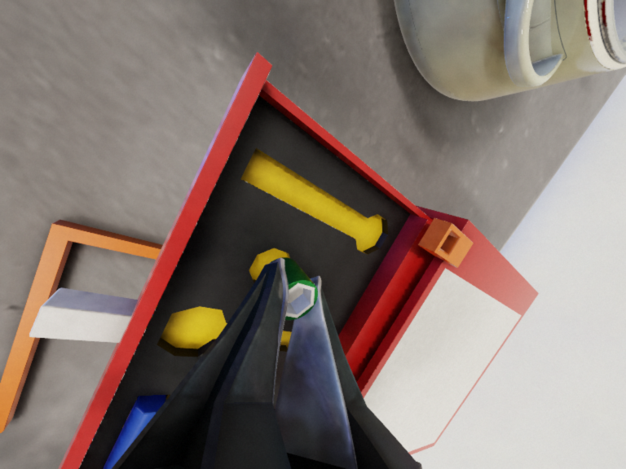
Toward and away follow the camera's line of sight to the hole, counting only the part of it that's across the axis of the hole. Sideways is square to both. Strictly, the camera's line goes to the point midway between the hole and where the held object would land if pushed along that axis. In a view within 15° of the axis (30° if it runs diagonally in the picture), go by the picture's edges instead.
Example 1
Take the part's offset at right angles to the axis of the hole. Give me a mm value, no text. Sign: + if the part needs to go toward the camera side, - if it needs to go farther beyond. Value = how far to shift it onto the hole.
1.5
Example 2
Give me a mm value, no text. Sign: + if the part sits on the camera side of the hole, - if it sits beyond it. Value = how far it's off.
-1.5
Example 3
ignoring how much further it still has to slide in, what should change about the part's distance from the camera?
make it closer
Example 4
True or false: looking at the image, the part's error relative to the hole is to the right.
True
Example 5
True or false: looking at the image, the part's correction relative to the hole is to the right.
False
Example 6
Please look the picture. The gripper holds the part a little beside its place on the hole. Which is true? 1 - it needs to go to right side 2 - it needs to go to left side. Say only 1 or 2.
2
